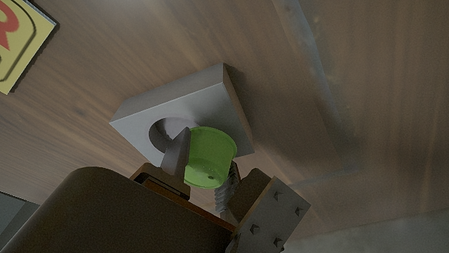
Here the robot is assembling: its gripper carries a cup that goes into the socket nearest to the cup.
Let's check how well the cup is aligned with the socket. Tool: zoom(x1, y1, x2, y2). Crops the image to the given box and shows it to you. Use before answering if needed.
zoom(110, 43, 320, 253)
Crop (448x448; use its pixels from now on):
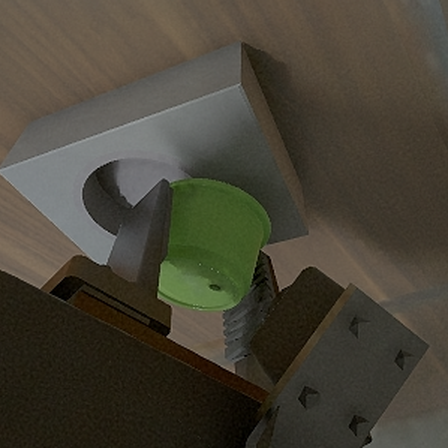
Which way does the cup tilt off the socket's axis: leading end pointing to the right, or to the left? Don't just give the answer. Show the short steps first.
Leading end at (211, 219)
30 mm back along its center line: (192, 283)
If it were straight, that would be at (206, 282)
The difference has a component of 13.0 px to the left
At about 2.76 px/mm, that's 13.0 / 2.76 = 4.7 mm
Its back end leans asin(4.7 / 30) = 9° that way, so its leading end points to the right
Answer: Right
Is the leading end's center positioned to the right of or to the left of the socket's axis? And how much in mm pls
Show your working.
Leading end at (211, 219), socket at (146, 205)
Gap along the axis ≈ 7.7 mm
Pushed straight in, it lands at (212, 206)
Its miss has a component of 65.2 px to the right
Scale that way ≈ 2.36 px/mm
Offset = 65.2 / 2.36 = 27.6 mm
Answer: Right, 27.6 mm
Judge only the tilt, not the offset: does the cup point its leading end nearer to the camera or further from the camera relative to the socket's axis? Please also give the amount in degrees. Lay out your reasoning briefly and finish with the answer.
If it were straight, the cup would be seen about 48° from end-on
It's seen about 54° from end-on
Its back end leans 54 - 48 = 6° further from the camera, so its leading end points nearer to the camera
Answer: Nearer, 6 degrees
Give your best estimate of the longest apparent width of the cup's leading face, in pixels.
121 px
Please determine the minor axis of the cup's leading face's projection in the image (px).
73 px
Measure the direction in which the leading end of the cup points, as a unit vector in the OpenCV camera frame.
[0.17, -0.71, 0.68]
